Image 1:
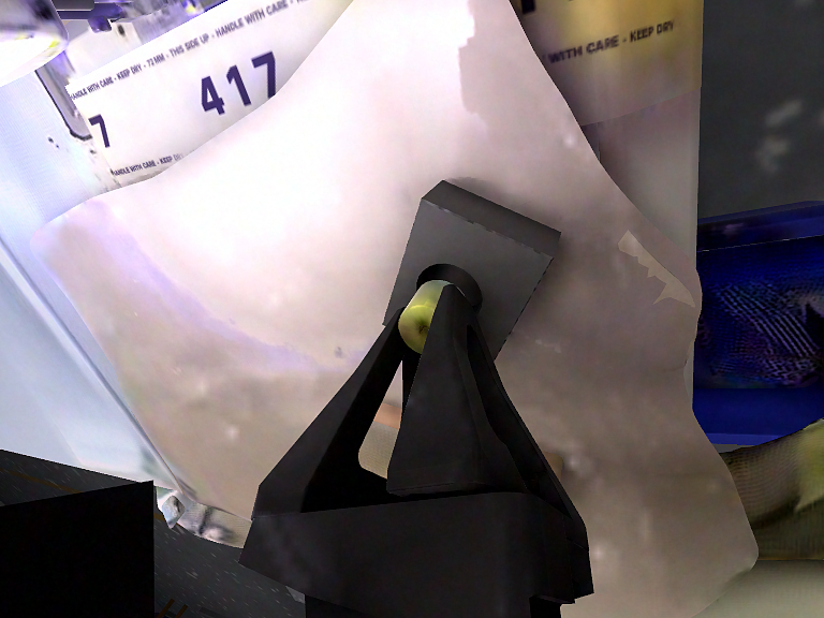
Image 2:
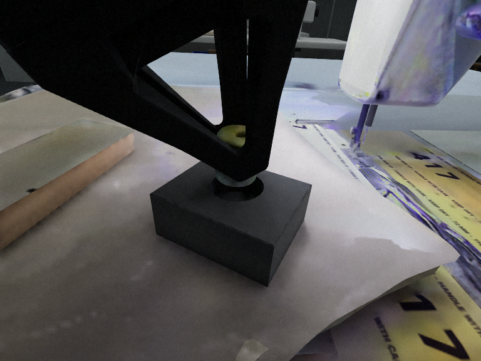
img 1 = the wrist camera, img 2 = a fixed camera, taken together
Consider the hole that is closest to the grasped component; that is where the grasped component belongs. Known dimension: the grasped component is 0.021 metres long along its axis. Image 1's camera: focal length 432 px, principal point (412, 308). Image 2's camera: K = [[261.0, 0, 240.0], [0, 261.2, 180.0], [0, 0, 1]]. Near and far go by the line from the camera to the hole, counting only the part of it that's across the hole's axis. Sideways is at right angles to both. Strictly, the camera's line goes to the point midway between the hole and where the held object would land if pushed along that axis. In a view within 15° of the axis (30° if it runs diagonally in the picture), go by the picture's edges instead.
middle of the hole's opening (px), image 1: (448, 294)
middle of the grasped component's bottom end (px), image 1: (441, 304)
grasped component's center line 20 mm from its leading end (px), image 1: (425, 330)
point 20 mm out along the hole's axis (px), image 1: (430, 322)
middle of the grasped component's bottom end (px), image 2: (235, 173)
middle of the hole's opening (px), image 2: (237, 185)
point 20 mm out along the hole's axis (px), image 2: (239, 147)
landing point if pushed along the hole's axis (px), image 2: (235, 183)
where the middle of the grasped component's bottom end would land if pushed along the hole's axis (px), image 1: (446, 296)

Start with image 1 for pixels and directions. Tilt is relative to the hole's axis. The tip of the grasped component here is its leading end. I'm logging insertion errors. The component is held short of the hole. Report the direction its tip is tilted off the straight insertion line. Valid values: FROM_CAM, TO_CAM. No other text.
FROM_CAM

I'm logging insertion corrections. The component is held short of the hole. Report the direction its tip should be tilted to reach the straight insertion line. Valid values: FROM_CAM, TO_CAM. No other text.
TO_CAM

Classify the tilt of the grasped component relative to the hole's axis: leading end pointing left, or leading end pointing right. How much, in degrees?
left, 1.0°

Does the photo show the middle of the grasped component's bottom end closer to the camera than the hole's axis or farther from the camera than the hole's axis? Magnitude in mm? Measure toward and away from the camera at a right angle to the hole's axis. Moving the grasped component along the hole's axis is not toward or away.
farther, 2 mm
